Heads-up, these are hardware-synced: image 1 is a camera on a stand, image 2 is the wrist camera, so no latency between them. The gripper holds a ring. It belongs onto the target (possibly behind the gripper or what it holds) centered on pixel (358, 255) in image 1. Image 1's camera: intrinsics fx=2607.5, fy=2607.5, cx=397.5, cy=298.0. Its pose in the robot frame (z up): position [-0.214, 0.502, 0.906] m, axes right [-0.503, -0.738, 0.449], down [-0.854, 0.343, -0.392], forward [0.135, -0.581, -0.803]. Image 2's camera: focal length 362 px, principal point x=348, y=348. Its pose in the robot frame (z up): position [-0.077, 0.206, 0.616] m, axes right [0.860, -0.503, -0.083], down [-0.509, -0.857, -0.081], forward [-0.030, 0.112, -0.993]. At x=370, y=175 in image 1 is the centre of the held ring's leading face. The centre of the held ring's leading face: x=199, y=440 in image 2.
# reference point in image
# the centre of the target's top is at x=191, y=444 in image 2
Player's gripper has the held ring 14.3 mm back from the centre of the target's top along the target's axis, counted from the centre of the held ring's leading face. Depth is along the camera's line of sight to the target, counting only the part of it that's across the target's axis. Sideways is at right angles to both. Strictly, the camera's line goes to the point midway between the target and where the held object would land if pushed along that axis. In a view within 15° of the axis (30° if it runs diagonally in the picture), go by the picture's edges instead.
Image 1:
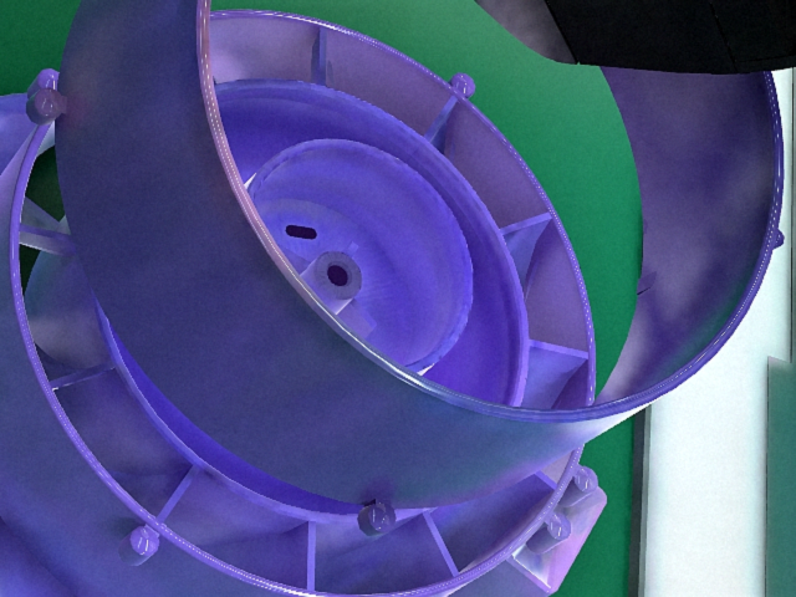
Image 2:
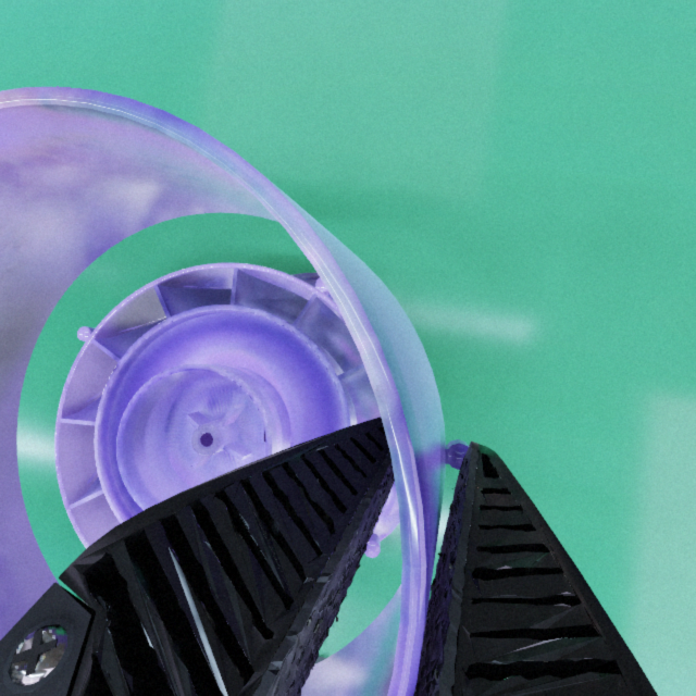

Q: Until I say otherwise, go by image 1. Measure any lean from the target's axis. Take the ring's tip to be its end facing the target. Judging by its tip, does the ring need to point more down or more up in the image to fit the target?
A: down
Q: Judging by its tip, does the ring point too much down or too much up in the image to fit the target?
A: up
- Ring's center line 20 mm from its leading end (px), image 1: x=424, y=140
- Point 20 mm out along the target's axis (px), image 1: x=406, y=211
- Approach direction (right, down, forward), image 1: [-0.45, 0.39, 0.80]
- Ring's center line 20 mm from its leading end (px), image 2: x=142, y=460
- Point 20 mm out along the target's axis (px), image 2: x=151, y=459
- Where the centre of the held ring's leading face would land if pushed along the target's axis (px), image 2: x=222, y=432
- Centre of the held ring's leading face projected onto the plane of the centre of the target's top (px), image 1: x=337, y=207
